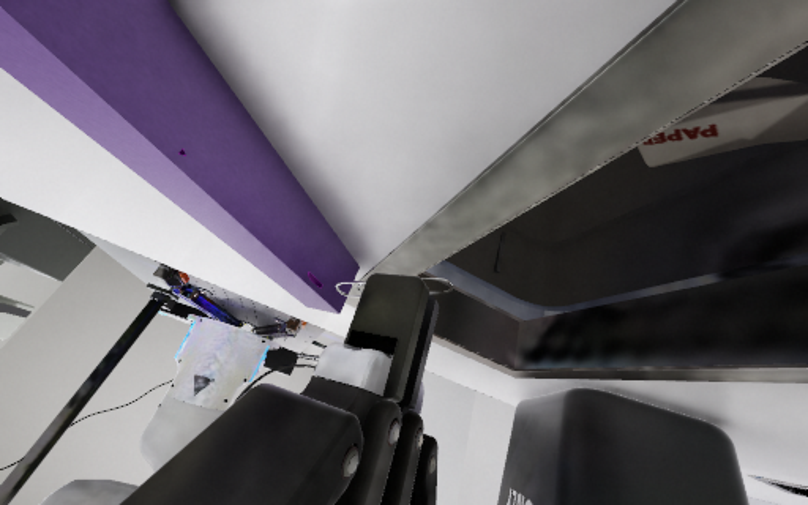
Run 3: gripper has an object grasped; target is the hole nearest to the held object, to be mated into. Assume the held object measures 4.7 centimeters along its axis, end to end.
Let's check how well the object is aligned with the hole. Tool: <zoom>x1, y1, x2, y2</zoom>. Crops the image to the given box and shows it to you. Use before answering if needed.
<zoom>250, 190, 410, 350</zoom>
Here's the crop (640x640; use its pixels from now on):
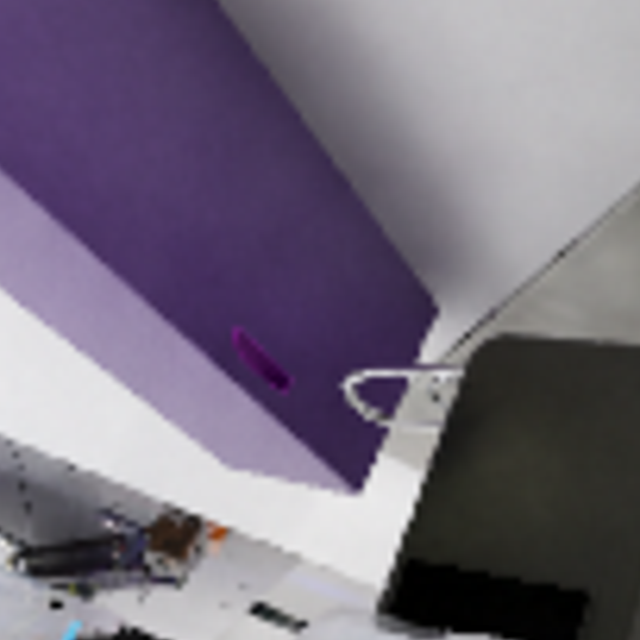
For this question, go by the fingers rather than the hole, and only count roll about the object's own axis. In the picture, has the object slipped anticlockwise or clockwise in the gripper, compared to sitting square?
clockwise
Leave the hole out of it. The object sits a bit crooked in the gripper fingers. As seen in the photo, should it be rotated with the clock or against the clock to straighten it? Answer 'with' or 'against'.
against
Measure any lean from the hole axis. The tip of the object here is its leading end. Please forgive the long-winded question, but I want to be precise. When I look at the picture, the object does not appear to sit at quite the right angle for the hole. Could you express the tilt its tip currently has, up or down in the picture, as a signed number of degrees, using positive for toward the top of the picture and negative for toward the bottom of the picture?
-10°
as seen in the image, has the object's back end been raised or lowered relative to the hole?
it's been raised.
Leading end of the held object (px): (348, 400)
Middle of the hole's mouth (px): (261, 363)
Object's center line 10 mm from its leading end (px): (436, 398)
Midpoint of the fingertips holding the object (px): (619, 391)
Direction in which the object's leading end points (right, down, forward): [-0.93, 0.06, 0.35]
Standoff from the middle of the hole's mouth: 11.2 mm
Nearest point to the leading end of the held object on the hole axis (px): (352, 380)
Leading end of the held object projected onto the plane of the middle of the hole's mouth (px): (258, 382)
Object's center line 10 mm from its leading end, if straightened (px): (435, 416)
